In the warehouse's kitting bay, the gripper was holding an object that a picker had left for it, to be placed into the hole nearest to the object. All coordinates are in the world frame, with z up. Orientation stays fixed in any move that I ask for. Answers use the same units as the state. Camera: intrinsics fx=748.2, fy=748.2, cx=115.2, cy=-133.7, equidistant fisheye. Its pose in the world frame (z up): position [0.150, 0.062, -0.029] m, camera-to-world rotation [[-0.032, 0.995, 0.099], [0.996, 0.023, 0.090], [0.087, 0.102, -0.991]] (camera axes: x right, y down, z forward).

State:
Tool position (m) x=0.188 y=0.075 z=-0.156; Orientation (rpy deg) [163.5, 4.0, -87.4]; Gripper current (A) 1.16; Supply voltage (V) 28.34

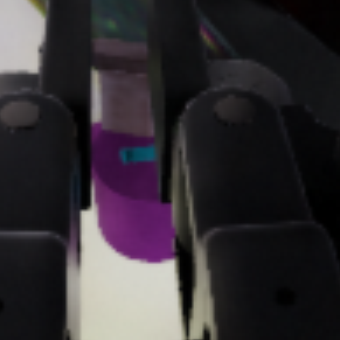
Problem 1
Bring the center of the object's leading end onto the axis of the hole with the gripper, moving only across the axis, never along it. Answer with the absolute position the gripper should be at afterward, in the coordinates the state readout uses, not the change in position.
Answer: x=0.187 y=0.080 z=-0.156
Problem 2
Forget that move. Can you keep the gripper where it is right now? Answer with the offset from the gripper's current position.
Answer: x=0.000 y=0.000 z=0.000
